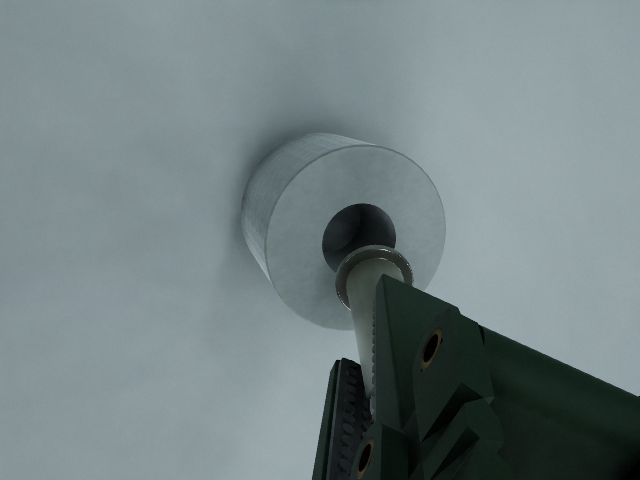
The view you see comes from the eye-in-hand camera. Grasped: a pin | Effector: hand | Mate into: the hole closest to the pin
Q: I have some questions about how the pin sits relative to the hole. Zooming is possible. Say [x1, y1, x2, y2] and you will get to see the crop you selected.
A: [270, 180, 470, 380]
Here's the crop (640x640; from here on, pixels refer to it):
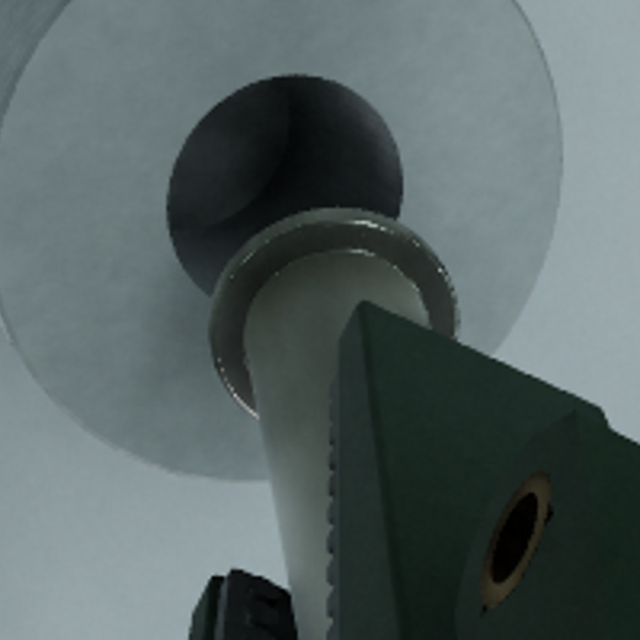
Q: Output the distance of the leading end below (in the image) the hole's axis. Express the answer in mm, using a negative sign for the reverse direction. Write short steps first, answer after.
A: Leading end at x=331, y=318, hole at x=287, y=198
Gap along the axis ≈ 16.9 mm
Pushed straight in, it lands at x=277, y=273
Its miss has a component of 74.2 px toward the bottom of the picture
Scale that way ≈ 8.24 px/mm
Offset = 74.2 / 8.24 = 9.0 mm
Answer: 9.0
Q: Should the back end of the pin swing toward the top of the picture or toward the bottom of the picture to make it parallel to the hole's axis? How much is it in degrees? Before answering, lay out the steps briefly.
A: Leading end at x=331, y=318
10 mm back along its center line: x=343, y=362
If it were straight, that would be at x=367, y=349
The difference has a component of 12.2 px toward the bottom of the picture
At about 9.13 px/mm, that's 12.2 / 9.13 = 1.3 mm
Its back end leans asin(1.3 / 10) = 7° that way, so its leading end points toward the top of the picture
Answer: 7 deg up
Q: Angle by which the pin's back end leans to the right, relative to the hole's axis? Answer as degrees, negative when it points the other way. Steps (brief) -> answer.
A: Leading end at x=331, y=318
10 mm back along its center line: x=343, y=362
If it were straight, that would be at x=367, y=349
The difference has a component of 21.7 px to the left
At about 9.06 px/mm, that's 21.7 / 9.06 = 2.4 mm
Its back end leans asin(2.4 / 10) = 14° that way, so its leading end points to the right
Answer: -14
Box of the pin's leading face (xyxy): [208, 205, 453, 426]
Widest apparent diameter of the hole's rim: 251 px
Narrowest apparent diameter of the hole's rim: 226 px
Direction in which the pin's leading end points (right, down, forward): [-0.04, -0.39, 0.92]
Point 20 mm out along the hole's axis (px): x=353, y=246
